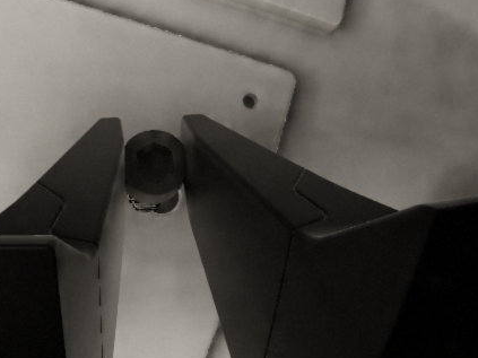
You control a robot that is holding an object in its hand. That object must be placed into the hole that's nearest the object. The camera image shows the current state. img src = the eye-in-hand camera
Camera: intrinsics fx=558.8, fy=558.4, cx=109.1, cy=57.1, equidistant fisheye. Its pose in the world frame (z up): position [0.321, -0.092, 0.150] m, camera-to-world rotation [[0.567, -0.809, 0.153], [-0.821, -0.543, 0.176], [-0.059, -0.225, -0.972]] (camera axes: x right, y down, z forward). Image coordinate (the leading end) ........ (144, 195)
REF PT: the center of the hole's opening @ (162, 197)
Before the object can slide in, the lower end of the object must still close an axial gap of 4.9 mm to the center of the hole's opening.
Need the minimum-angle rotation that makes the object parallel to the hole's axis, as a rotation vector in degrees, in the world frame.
[5, -14, 0]
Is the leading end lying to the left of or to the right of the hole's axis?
Left
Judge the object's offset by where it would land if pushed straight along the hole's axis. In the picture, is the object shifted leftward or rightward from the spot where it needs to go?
It's shifted leftward.
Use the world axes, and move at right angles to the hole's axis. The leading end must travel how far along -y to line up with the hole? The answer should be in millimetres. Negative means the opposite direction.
4.0
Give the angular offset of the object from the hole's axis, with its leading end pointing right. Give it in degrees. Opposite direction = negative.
-3.8
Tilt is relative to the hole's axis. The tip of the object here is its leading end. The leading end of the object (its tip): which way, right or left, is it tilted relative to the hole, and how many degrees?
Left, 3.8°
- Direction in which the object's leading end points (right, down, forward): [-0.01, 0.45, 0.89]
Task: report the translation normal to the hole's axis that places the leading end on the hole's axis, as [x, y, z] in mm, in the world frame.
[2.0, -4.0, 0.0]
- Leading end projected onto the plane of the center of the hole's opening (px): (144, 194)
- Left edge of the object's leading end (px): (126, 195)
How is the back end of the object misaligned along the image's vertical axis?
Tilted up
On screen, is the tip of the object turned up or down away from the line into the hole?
down
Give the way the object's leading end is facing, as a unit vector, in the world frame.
[-0.23, -0.08, -0.97]
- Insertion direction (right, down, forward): [0.06, 0.23, 0.97]
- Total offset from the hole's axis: 4.5 mm
